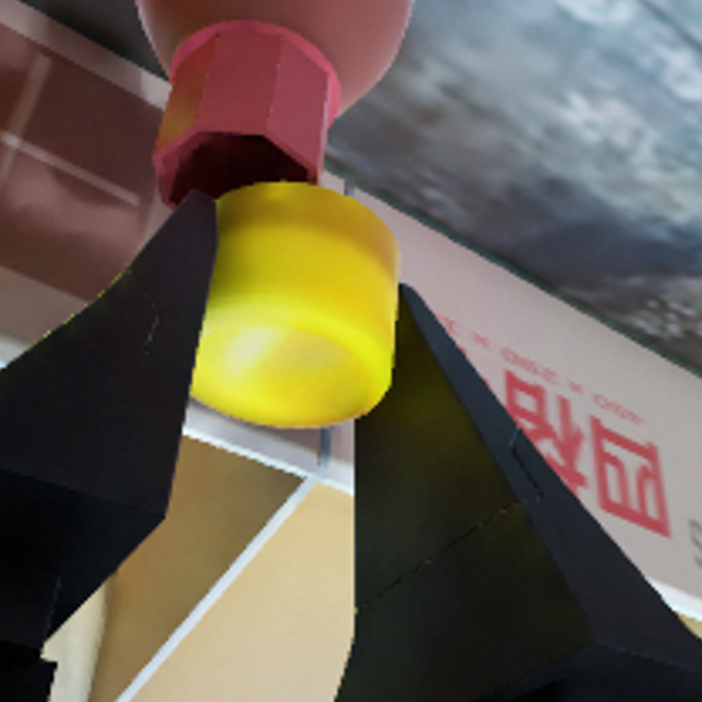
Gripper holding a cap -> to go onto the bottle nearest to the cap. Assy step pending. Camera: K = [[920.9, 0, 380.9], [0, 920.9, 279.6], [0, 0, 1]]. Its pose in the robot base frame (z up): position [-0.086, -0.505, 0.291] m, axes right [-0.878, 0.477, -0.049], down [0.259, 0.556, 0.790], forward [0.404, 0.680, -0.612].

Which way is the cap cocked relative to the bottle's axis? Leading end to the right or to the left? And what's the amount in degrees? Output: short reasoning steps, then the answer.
Leading end at [298, 244]
20 mm back along its center line: [282, 343]
If it were straight, that would be at [285, 343]
The difference has a component of 2.7 px to the left
At about 6.51 px/mm, that's 2.7 / 6.51 = 0.4 mm
Its tail end leans asin(0.4 / 20) = 1° that way, so its leading end points to the right
So: right, 1 degree
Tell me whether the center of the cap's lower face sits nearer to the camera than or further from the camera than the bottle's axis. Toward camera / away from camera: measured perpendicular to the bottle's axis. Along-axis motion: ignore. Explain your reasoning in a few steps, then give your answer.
Leading end at [298, 244], bottle at [237, 185]
Gap along the axis ≈ 6.7 mm
Pushed straight on, it lands at [302, 214]
Its miss has a component of 17.1 px further from the camera
Scale that way ≈ 3.95 px/mm
Offset = 17.1 / 3.95 = 4.3 mm
So: further
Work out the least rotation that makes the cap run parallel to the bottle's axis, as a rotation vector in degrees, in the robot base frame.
[-1, -1, 0]
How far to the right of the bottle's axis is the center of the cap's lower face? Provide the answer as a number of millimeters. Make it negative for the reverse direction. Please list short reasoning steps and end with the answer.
Leading end at [298, 244], bottle at [237, 185]
Gap along the axis ≈ 6.7 mm
Pushed straight on, it lands at [302, 214]
Its miss has a component of 69.8 px to the right
Scale that way ≈ 5.96 px/mm
Offset = 69.8 / 5.96 = 11.7 mm
So: 11.7
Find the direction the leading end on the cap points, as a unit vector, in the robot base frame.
[-0.02, 0.01, -1.00]
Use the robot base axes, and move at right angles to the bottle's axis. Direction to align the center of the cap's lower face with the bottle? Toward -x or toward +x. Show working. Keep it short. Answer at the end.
Move to the right ≈ -11.7 mm, along [-0.76, 0.65, 0.00]
Move further from the camera ≈ -4.3 mm, along [0.65, 0.76, 0.00]
x: -11.7 × -0.76 + -4.3 × 0.65 = 6.1 mm
So: +x
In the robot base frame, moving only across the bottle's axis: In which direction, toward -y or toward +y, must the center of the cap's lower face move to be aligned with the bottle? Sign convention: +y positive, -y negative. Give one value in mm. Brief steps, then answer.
Move to the right ≈ -11.7 mm, along [-0.76, 0.65, 0.00]
Move further from the camera ≈ -4.3 mm, along [0.65, 0.76, 0.00]
y: -11.7 × 0.65 + -4.3 × 0.76 = -10.9 mm
So: -10.9
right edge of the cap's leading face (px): [395, 262]
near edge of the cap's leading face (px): [313, 177]
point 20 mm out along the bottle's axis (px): [218, 280]
